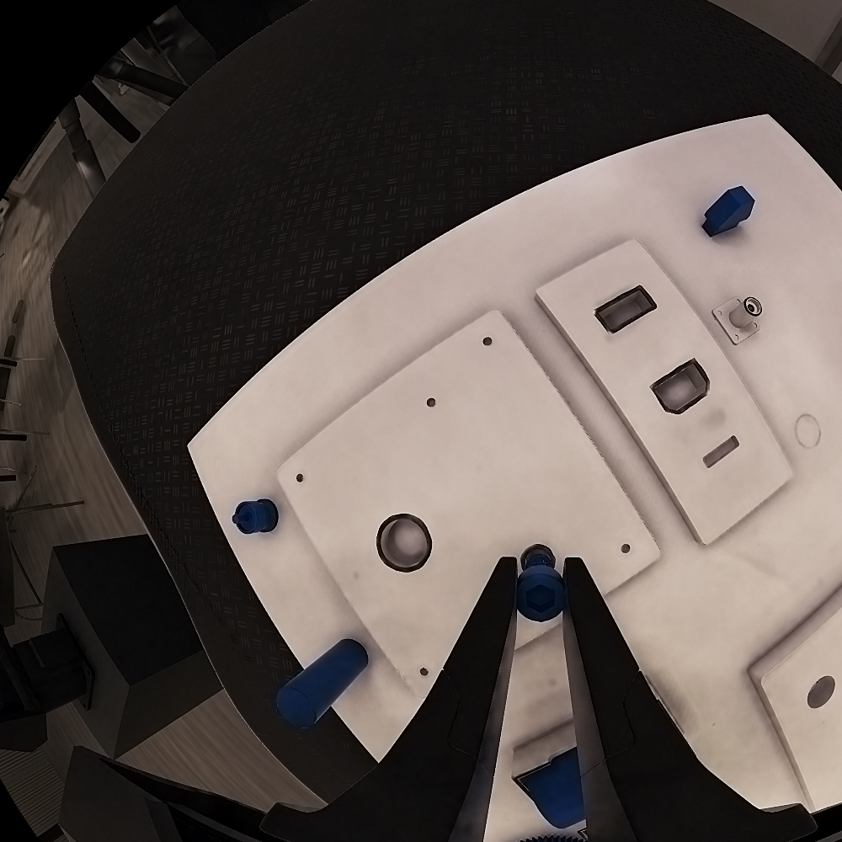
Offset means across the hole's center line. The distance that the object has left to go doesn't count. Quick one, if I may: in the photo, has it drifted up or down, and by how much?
Up, 2.2 mm

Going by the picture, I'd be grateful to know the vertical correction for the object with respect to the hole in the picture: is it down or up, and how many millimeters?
Down, 2.2 mm

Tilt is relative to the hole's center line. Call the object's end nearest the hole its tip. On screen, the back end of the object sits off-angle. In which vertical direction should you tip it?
Up

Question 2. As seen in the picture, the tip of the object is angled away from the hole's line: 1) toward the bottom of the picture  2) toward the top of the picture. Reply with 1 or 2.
2
